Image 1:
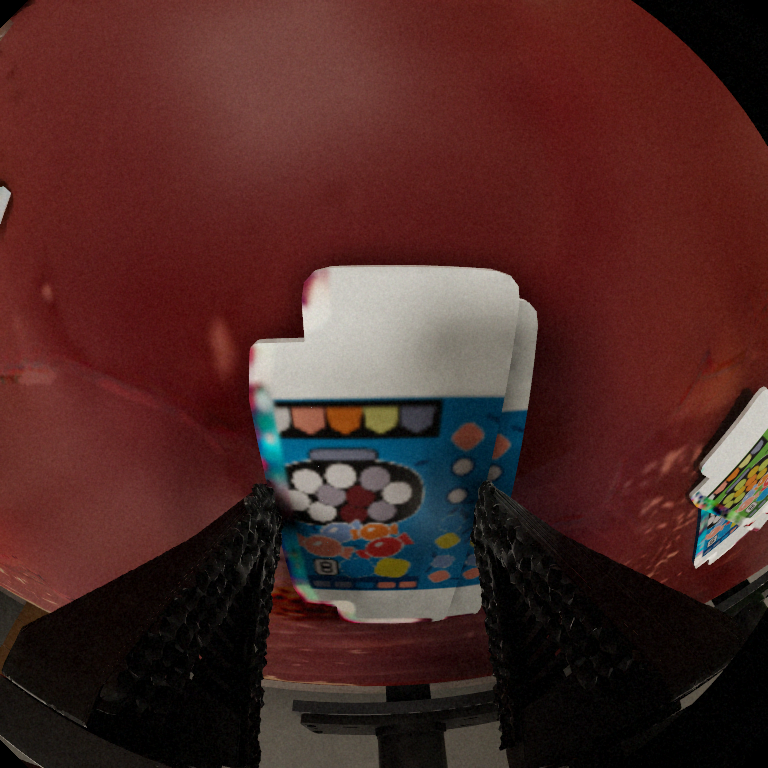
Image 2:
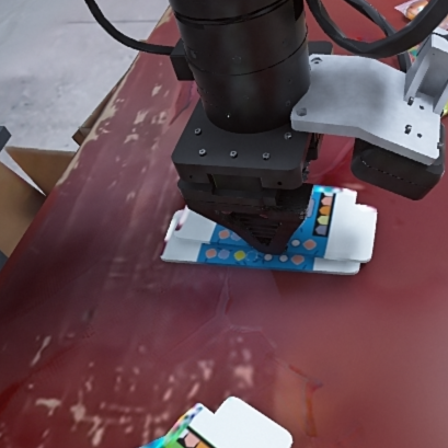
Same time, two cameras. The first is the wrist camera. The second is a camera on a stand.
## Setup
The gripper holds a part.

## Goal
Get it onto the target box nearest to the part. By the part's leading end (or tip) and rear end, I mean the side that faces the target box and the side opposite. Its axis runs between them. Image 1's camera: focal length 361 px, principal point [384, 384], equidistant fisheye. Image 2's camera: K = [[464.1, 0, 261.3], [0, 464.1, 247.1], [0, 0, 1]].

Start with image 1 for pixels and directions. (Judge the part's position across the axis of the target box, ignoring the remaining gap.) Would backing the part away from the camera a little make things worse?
No

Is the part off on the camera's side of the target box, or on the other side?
the camera's side

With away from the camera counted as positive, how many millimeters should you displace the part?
9.0 mm

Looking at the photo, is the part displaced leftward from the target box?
Yes

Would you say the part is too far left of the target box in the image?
Yes

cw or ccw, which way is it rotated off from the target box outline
cw

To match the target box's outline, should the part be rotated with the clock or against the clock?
against
